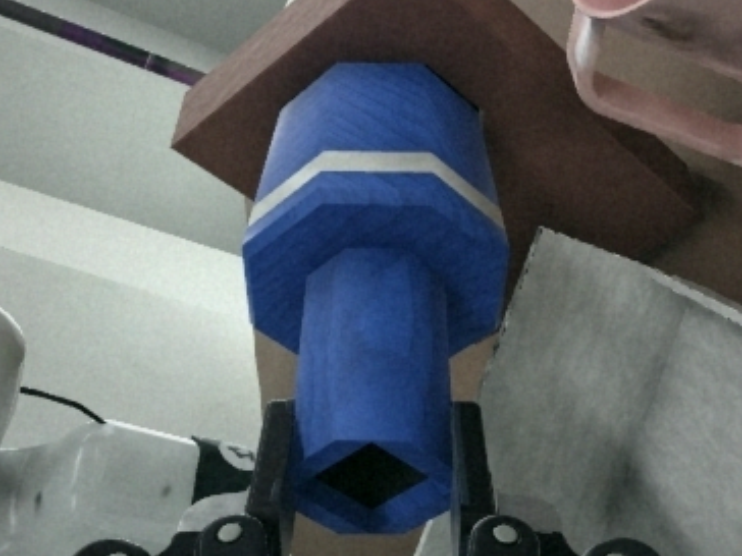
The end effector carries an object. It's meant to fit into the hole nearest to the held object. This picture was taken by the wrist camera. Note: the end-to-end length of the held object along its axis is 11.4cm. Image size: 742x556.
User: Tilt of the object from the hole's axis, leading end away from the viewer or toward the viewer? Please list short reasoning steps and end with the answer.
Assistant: If it were straight, the object would be seen about 43° from end-on
It's seen about 39° from end-on
Its back end leans 43 - 39 = 4° toward the viewer, so its leading end points away from the viewer
Final answer: away
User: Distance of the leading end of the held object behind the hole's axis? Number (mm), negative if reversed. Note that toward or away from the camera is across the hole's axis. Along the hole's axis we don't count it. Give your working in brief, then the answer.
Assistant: Leading end at (379, 142), hole at (381, 142)
Gap along the axis ≈ 3.4 mm
Pushed straight in, it lands at (379, 134)
Its miss has a component of 7.7 px toward the viewer
Scale that way ≈ 2.34 px/mm
Offset = 7.7 / 2.34 = 3.3 mm
Final answer: -3.3
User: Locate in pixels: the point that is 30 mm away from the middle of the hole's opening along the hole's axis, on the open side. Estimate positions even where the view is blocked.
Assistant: (379, 213)
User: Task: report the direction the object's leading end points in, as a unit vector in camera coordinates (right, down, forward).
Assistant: [-0.01, -0.56, 0.83]
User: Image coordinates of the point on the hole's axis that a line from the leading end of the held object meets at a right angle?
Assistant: (381, 149)
